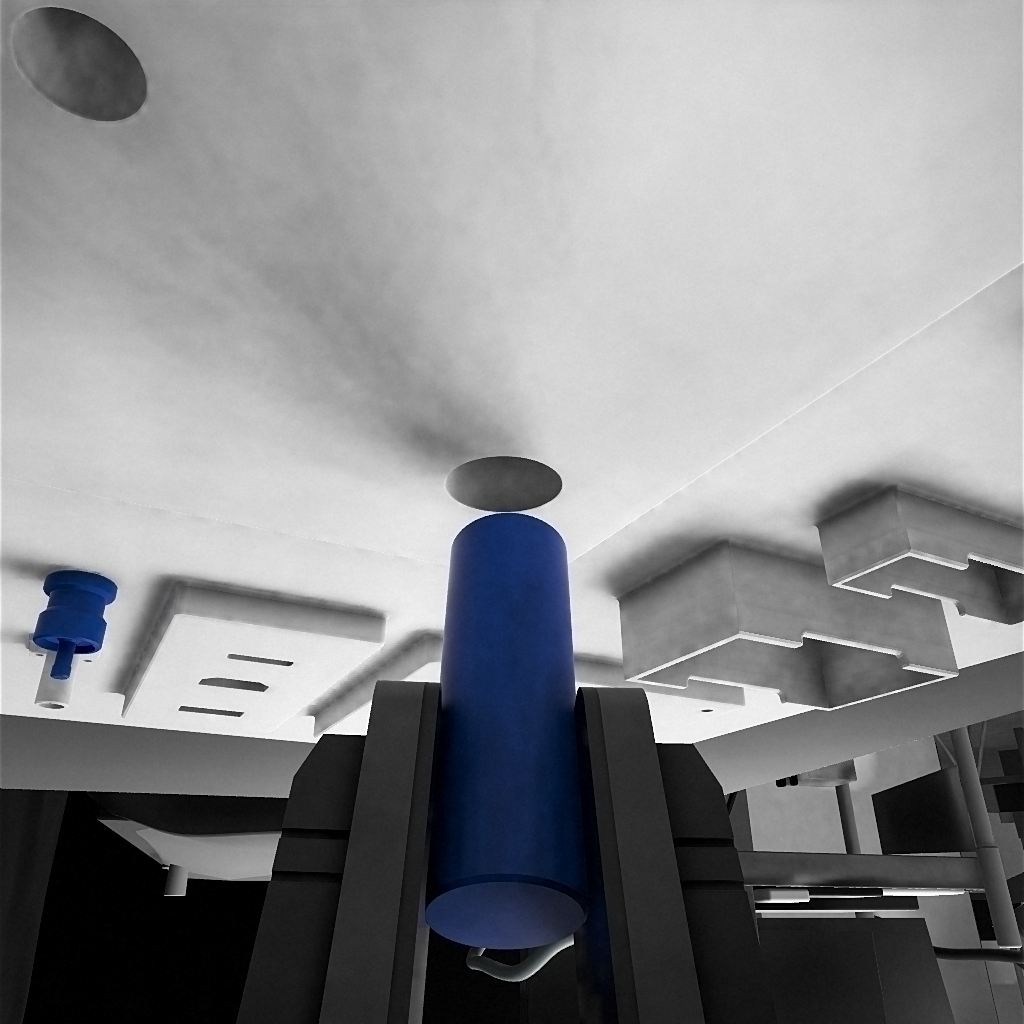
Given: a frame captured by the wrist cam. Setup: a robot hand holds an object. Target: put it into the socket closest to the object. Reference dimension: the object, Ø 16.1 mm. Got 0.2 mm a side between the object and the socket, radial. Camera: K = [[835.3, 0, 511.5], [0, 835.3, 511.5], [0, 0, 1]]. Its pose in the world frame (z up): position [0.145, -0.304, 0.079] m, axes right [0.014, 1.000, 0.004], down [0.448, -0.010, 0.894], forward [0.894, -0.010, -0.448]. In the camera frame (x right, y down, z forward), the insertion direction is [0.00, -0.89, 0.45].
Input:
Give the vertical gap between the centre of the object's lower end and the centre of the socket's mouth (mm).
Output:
11
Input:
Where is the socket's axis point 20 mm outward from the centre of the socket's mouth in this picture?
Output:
[503, 617]
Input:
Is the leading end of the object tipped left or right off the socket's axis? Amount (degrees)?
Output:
1° right
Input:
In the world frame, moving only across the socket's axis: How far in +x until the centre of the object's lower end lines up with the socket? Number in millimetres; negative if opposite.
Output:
1
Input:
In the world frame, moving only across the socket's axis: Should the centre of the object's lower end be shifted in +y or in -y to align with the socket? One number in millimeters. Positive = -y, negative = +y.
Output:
1
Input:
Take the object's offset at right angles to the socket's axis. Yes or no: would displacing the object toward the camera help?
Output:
No
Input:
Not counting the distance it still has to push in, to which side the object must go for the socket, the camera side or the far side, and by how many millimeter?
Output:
To the far side, 1 mm.
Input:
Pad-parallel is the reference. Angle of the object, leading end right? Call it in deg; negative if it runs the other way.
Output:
1
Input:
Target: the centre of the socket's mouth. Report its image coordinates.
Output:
[503, 486]
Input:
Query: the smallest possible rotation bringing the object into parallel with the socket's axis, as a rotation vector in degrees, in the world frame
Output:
[0, 22, 0]
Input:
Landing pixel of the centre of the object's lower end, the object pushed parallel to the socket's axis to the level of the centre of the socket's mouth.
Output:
[508, 484]
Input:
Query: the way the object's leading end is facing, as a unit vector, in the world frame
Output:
[0.37, 0.00, -0.93]
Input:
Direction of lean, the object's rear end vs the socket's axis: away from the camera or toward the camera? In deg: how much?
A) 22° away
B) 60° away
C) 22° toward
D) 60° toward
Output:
C
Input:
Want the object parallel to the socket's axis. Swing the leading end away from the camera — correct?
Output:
No
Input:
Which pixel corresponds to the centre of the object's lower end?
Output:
[508, 553]
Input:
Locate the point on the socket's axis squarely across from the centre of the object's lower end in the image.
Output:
[503, 555]
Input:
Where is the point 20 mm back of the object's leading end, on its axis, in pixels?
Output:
[507, 669]
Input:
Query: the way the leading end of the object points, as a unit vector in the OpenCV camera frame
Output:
[0.01, -0.67, 0.75]
